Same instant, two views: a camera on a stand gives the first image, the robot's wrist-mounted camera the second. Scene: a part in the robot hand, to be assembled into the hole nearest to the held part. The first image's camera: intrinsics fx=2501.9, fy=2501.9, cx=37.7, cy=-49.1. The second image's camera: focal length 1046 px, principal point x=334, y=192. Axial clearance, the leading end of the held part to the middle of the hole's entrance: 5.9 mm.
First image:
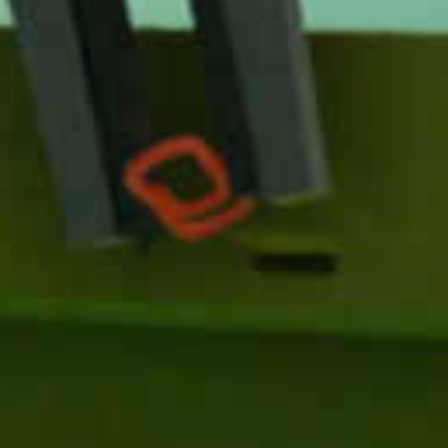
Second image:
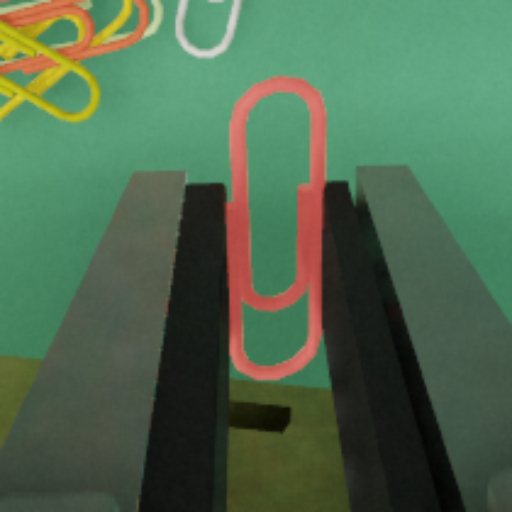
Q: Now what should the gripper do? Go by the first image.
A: Tilt the part's back end 5 degrees toward the bottom of the picture, pivoting on its leading end. Roll it 29 degrees clockwise, as seen from its back end. Shift the part 4.4 mm right and 2.3 mm toward the bottom of the picture. Then guide it straight in.
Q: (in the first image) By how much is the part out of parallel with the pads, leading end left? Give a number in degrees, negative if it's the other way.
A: 0
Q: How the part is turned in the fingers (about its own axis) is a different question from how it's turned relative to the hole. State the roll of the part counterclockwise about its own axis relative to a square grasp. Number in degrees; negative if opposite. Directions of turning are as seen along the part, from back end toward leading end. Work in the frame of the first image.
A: +15
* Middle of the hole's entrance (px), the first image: x=280, y=252
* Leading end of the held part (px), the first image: x=222, y=222
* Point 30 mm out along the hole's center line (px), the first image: x=227, y=212
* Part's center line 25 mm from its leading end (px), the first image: x=166, y=158
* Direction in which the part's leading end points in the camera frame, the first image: [0.25, 0.31, 0.92]
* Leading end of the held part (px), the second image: x=277, y=377
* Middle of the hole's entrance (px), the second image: x=232, y=413
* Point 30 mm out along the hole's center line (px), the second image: x=217, y=95
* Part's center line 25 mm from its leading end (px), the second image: x=272, y=110
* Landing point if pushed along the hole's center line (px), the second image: x=278, y=433
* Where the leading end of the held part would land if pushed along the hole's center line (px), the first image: x=233, y=230
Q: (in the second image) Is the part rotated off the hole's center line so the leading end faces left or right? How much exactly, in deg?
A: 0 degrees
